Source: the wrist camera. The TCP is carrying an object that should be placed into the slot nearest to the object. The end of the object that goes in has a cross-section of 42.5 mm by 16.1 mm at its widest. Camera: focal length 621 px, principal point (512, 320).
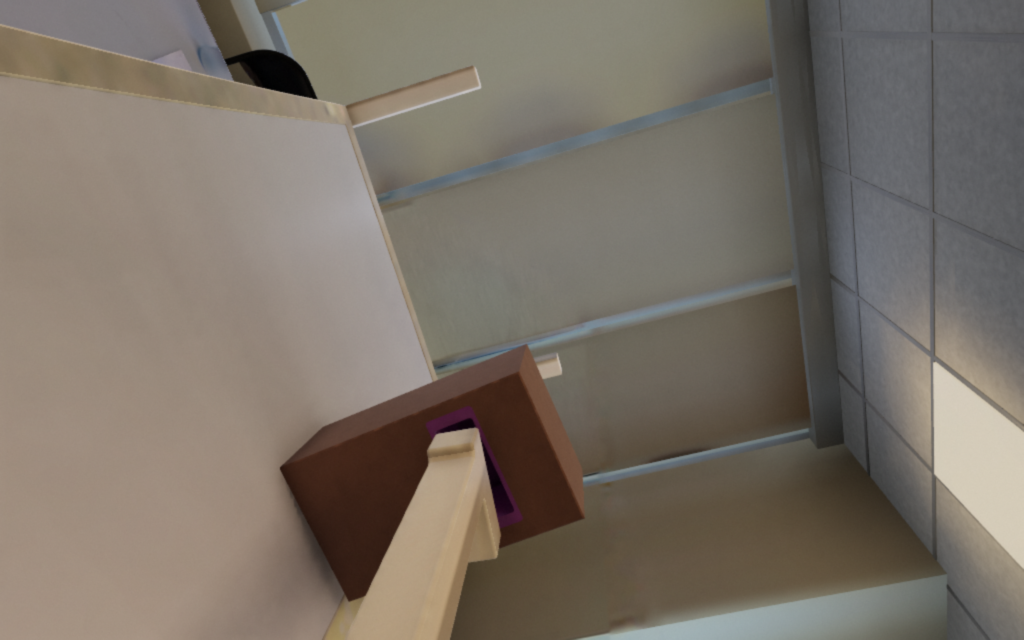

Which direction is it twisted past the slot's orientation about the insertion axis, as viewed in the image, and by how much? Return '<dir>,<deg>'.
clockwise,12.7
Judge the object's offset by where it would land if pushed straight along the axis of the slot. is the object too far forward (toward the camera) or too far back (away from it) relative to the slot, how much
too far forward, 6.6 mm
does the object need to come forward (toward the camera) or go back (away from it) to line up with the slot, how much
back, 6.6 mm
